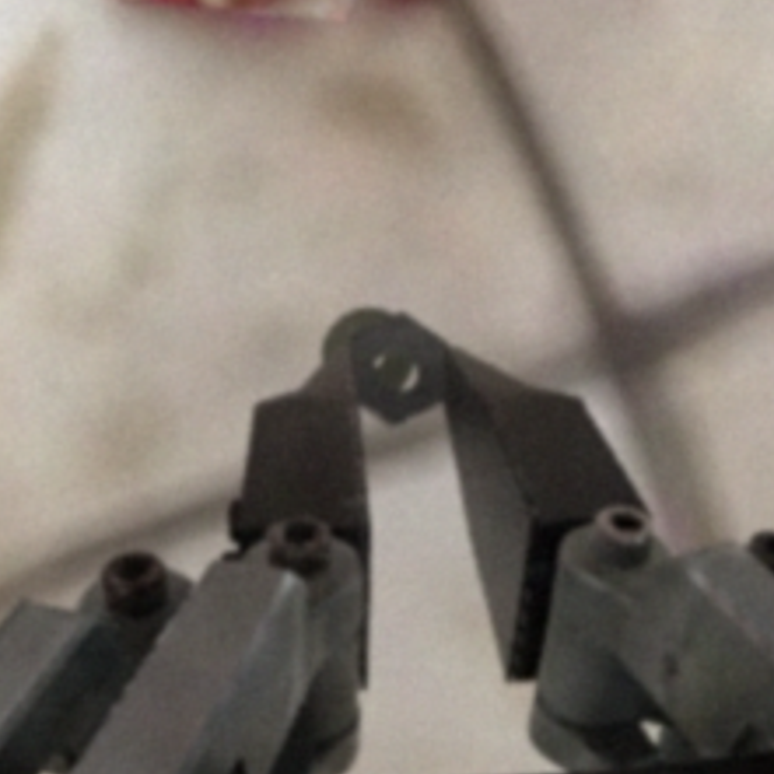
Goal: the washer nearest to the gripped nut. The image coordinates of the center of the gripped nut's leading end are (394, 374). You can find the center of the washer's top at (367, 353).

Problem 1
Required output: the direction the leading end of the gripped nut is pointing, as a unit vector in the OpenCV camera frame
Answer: [0.01, 0.05, 1.00]
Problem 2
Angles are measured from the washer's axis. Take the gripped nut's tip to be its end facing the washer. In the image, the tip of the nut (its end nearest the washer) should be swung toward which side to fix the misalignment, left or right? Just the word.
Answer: right
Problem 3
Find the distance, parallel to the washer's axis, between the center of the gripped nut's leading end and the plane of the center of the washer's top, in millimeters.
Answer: Can't tell exactly when looking along the axis: probably 0 to 13 mm. A side view would settle it.
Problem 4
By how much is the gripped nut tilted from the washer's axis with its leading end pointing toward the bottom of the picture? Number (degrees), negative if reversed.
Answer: 2
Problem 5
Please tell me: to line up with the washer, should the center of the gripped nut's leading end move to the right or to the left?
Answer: left
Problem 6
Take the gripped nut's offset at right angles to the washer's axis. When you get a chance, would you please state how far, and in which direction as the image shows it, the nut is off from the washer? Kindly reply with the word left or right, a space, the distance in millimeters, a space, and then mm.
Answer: right 5.6 mm
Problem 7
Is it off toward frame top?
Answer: No
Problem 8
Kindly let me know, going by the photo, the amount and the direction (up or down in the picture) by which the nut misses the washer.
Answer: Down, 4.3 mm
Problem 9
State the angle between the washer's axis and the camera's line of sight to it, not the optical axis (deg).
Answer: 12
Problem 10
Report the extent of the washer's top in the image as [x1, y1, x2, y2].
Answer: [321, 306, 414, 401]
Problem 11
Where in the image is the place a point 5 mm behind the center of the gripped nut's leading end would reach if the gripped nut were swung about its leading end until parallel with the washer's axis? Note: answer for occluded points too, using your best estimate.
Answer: (389, 370)
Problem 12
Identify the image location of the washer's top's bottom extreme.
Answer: (367, 401)
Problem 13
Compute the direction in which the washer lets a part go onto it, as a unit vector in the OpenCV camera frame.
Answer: [0.24, 0.02, 0.97]
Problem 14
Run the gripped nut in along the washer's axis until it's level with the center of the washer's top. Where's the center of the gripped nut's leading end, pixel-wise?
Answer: (400, 378)
